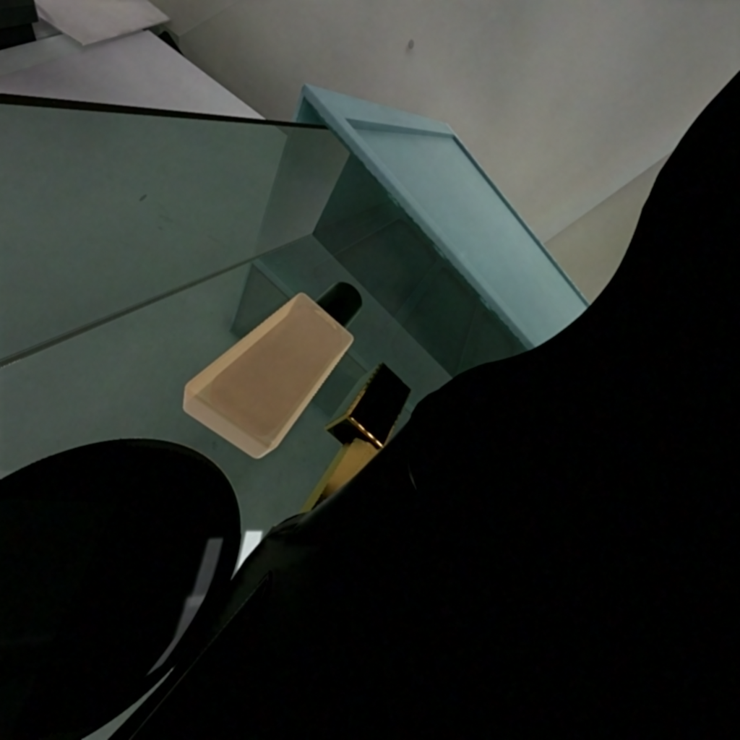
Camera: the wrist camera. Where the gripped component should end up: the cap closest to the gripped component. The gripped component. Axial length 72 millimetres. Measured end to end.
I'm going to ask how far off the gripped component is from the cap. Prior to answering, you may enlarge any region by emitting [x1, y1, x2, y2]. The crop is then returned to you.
[310, 400, 450, 540]
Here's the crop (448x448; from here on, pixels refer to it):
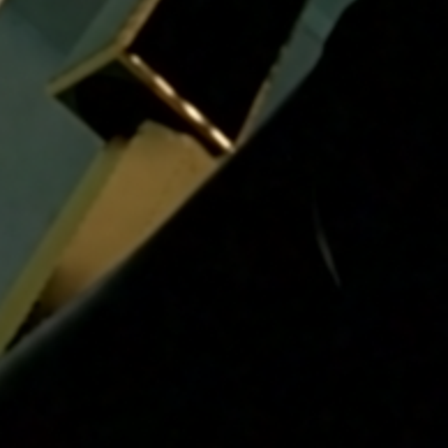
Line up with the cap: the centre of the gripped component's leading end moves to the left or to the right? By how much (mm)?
6.9 mm left
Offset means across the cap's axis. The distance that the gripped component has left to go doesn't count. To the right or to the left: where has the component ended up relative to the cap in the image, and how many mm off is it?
To the right, 6.9 mm
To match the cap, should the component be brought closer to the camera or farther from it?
Farther
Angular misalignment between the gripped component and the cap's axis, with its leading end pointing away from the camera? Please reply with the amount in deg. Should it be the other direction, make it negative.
2
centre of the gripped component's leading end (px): (170, 165)
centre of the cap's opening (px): (134, 123)
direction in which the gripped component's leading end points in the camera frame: [0.43, -0.57, 0.70]
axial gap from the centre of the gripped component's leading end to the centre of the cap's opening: 4.3 mm
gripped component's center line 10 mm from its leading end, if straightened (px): (134, 233)
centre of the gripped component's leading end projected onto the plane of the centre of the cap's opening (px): (184, 139)
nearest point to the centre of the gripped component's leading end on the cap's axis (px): (119, 148)
